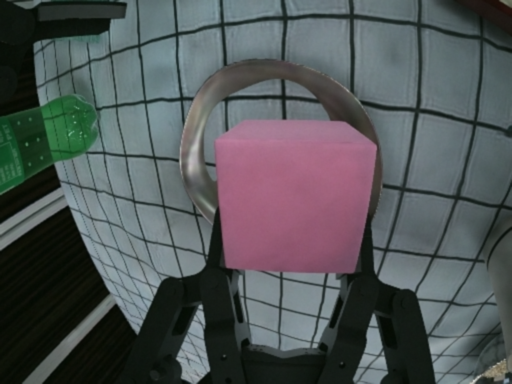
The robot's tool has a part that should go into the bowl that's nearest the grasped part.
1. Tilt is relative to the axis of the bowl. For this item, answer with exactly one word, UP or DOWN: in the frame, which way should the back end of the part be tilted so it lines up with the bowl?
DOWN
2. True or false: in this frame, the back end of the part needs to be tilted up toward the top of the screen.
False
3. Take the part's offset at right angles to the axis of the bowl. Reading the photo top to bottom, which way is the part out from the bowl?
Toward the top
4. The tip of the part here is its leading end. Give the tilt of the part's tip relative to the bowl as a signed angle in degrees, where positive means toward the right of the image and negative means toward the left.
-13°
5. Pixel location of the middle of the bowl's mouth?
(267, 173)
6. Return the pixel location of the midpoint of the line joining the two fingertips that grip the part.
(293, 207)
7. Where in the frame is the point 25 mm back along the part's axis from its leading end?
(293, 186)
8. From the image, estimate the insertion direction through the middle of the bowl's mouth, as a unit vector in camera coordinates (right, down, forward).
[0.37, -0.44, 0.82]
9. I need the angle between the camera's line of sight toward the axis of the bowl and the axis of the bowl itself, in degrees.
30 degrees
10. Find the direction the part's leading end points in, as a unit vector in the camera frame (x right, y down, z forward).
[0.15, -0.39, 0.91]
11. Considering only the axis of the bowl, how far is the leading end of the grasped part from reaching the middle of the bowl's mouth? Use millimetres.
16 mm
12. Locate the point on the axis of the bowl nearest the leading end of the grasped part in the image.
(257, 184)
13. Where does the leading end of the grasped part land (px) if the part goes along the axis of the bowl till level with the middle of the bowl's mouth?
(300, 158)
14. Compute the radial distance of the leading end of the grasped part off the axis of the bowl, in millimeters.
24 mm
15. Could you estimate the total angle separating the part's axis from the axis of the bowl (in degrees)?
14 degrees
